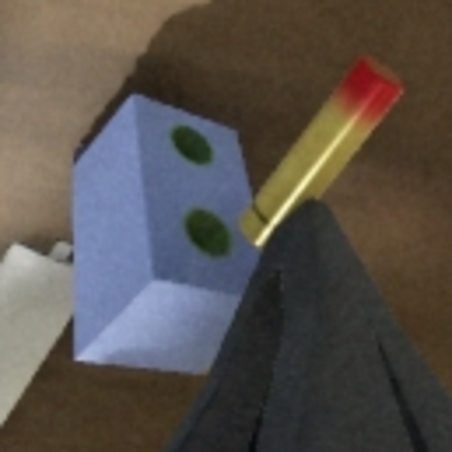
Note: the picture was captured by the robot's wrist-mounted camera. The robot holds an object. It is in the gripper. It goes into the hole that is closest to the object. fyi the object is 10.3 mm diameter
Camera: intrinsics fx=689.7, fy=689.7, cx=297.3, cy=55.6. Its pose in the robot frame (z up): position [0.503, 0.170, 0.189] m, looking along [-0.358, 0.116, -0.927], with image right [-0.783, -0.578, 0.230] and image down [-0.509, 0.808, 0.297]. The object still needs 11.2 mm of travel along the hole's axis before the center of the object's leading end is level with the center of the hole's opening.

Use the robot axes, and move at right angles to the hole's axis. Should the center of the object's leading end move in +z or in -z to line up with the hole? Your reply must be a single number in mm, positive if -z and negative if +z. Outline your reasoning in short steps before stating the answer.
Move down in the image ≈ -7.9 mm, along [-0.87, 0.15, 0.48]
Move away from the camera ≈ 3.7 mm, along [-0.50, -0.26, -0.82]
z: -7.9 × 0.48 + 3.7 × -0.82 = -6.8 mm
Answer: 6.8
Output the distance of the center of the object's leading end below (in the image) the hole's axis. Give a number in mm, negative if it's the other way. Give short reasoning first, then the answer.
Leading end at [256, 236], hole at [208, 232]
Gap along the axis ≈ 11.2 mm
Pushed straight in, it lands at [225, 267]
Its miss has a component of 36.5 px down in the image
Scale that way ≈ 4.64 px/mm
Offset = 36.5 / 4.64 = 7.9 mm
Answer: 7.9
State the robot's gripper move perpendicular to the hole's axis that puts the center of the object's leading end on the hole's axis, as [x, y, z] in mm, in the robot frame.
[4.9, -2.2, -6.8]
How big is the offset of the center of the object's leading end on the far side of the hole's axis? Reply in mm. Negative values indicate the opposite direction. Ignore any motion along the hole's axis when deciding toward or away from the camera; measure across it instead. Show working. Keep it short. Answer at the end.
Leading end at [256, 236], hole at [208, 232]
Gap along the axis ≈ 11.2 mm
Pushed straight in, it lands at [225, 267]
Its miss has a component of 11.2 px toward the camera
Scale that way ≈ 3.0 px/mm
Offset = 11.2 / 3.0 = 3.7 mm
Answer: -3.7
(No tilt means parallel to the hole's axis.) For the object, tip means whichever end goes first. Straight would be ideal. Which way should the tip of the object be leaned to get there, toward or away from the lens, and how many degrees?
Away from the lens, 6°
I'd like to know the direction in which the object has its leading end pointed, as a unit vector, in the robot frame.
[-0.06, 0.99, -0.15]
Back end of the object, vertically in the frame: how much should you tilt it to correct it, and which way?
7°, down
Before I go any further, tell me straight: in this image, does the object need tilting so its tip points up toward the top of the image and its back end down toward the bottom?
Yes
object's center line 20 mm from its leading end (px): [311, 165]
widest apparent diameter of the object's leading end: 50 px
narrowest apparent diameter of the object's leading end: 25 px
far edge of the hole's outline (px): [220, 221]
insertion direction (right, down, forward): [-0.62, 0.68, 0.39]
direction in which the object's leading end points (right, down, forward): [-0.56, 0.78, 0.27]
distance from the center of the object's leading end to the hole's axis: 8.7 mm
